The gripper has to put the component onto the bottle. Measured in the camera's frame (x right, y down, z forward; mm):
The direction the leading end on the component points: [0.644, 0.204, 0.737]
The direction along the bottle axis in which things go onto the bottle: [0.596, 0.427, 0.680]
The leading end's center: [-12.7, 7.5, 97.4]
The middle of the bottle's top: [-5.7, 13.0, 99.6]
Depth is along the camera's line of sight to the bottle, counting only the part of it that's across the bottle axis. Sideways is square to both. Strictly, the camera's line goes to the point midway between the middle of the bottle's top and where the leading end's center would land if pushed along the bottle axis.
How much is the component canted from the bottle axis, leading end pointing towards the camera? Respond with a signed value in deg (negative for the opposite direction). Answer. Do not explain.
-4
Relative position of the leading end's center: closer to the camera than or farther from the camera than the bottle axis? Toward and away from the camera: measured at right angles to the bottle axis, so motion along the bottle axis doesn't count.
farther
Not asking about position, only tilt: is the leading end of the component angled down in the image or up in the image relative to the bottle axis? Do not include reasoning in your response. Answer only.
up
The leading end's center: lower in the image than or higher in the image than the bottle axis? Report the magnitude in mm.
1 mm higher
